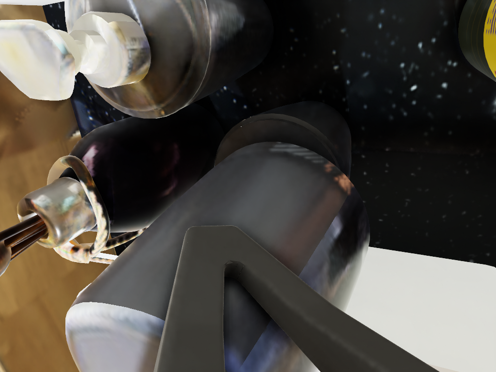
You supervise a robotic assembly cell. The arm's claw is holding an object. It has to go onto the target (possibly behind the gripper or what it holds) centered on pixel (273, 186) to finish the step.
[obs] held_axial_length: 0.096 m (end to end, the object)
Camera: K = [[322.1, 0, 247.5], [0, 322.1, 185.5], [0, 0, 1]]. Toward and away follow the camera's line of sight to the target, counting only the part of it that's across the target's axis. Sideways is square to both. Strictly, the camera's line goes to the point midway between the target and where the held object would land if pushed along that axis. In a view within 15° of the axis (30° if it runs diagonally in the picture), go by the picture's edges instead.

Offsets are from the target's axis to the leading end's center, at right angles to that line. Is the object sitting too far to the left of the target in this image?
No
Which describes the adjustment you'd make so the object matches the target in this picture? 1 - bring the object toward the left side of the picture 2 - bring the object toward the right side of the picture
1
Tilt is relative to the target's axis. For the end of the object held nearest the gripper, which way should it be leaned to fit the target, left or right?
right
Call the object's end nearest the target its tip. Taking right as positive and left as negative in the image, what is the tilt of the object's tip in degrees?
1.9°
